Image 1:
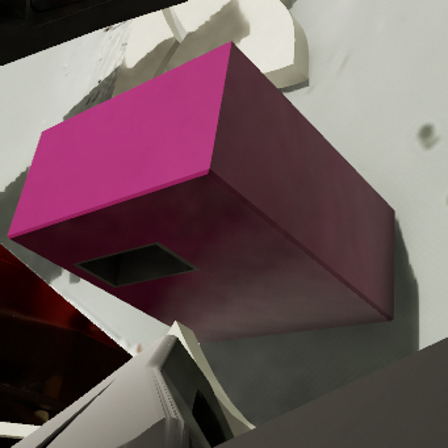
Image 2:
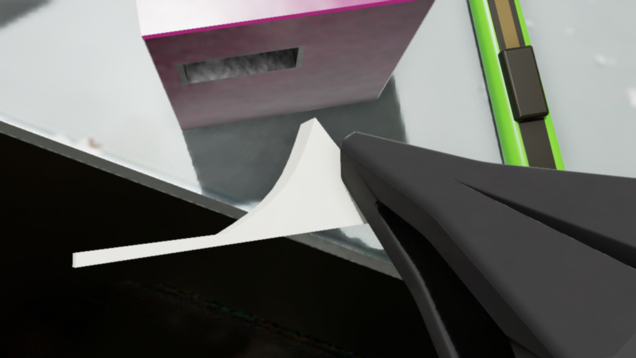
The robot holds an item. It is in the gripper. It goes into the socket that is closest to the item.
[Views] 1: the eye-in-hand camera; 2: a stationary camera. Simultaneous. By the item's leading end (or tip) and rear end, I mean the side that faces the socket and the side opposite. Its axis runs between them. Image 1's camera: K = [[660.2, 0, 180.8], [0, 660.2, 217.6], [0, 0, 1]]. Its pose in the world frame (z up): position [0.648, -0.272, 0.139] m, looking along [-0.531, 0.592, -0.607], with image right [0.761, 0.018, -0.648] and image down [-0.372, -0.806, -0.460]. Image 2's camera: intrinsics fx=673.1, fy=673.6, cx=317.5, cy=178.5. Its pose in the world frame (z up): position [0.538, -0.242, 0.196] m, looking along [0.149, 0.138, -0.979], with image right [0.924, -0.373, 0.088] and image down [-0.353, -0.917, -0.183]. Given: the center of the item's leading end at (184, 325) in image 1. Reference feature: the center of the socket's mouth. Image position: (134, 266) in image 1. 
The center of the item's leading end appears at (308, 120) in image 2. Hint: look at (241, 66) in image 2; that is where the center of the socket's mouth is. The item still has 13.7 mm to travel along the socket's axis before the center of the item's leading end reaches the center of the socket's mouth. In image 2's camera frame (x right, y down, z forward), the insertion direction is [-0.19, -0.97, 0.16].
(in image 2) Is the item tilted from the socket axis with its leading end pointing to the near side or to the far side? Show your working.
If it were straight, the item would be seen about 76° from end-on
It's seen about 82° from end-on
Its rear end leans 82 - 76 = 6° to the far side, so its leading end points to the near side
Answer: Near side
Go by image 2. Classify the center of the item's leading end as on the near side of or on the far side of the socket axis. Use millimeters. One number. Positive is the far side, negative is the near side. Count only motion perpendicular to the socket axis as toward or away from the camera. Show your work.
Image 2: leading end at (308, 120), socket at (241, 66)
Image 1: leading end at (184, 325), socket at (134, 266)
Let g be the gap along the axis, d the offset away from image 2's camera, and s the offset to the right in image 2
s ≈ 12.9 mm
In image 2 it looks 15.2 mm out along the axis: 0.94 g + 0.34 d - 0.01 s = 15.2
In image 1 it looks 13.3 mm across the axis (right is positive): 0.81 d + 0.58 s = 13.3
Solving: g = 13.7 mm, d = 7.2 mm
Answer: 7.2
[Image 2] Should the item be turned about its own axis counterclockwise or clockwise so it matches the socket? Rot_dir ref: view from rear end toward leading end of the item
Counterclockwise
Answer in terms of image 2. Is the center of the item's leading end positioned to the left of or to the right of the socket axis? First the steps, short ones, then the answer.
Leading end at (308, 120), socket at (241, 66)
Gap along the axis ≈ 13.7 mm
Pushed straight in, it lands at (297, 66)
Its miss has a component of 54.6 px right
Scale that way ≈ 4.25 px/mm
Offset = 54.6 / 4.25 = 12.8 mm
Answer: Right
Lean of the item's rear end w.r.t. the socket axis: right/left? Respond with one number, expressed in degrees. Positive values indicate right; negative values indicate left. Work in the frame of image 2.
-3
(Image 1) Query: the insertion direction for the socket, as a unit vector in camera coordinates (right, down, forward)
[0.16, -0.86, 0.48]
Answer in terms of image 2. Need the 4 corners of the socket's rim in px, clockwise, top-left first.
(182, 64), (298, 47), (295, 67), (188, 83)
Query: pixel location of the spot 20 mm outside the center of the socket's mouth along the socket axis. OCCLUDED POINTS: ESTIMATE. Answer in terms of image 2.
(257, 149)
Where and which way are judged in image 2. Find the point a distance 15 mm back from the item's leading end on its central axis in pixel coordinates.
(317, 183)
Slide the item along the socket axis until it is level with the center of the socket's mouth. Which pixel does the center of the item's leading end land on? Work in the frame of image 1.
(194, 268)
